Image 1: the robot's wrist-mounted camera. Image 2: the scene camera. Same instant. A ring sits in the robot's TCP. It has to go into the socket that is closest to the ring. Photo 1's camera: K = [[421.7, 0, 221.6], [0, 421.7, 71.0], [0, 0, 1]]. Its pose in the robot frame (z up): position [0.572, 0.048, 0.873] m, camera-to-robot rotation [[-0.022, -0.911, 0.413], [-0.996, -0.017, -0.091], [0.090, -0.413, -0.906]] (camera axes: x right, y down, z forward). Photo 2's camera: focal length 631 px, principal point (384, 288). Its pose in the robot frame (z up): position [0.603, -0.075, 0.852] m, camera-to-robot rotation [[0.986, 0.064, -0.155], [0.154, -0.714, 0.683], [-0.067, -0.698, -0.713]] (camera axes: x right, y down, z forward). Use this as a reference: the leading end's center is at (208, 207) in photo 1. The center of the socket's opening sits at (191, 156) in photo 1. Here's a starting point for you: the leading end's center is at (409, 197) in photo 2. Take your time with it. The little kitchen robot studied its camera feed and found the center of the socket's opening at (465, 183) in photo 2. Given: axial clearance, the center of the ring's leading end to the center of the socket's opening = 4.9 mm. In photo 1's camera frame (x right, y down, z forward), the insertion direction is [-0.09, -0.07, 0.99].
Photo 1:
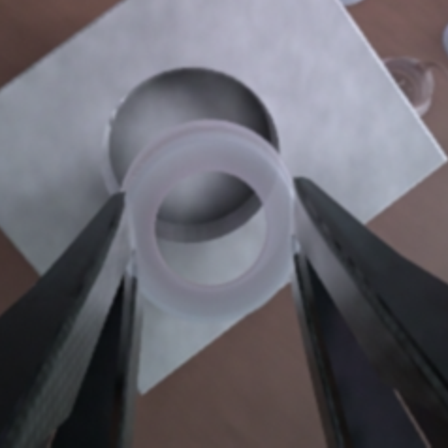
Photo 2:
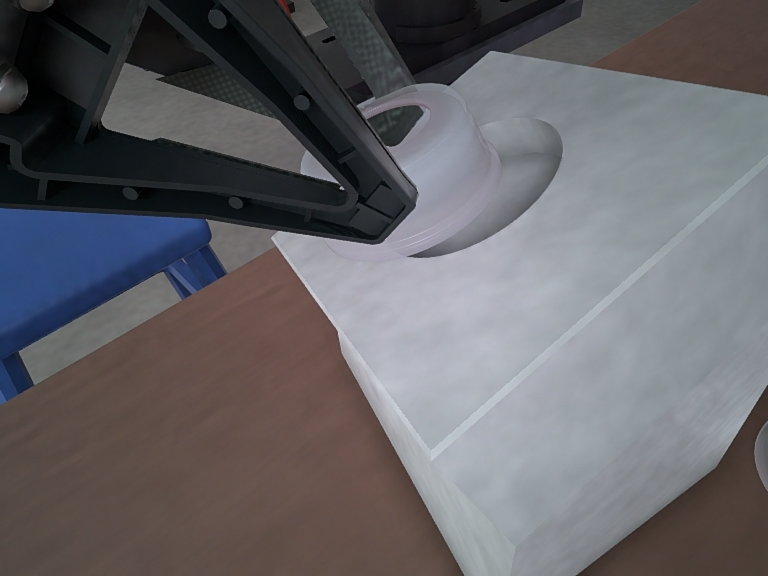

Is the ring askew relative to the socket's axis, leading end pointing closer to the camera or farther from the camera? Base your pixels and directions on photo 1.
Farther

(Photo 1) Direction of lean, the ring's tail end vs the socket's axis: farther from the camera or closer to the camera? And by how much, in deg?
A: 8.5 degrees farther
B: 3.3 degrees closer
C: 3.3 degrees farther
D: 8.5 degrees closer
D

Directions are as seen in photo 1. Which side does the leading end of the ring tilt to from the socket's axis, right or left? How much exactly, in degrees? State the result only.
Right, 0.5 degrees

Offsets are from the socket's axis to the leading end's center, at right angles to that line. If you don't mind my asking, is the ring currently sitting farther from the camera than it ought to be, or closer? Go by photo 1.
farther

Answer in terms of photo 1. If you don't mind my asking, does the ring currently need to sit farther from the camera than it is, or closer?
closer

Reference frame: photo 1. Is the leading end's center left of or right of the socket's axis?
Right

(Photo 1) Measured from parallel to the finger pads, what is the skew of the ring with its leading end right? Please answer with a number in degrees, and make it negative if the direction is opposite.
-0.4
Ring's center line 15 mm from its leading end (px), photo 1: (210, 224)
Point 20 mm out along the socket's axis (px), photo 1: (193, 181)
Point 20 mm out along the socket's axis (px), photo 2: (423, 115)
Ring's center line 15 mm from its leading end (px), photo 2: (384, 143)
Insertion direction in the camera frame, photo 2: [0.53, 0.64, 0.56]
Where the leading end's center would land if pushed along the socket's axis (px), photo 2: (419, 212)
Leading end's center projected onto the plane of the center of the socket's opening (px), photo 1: (207, 200)
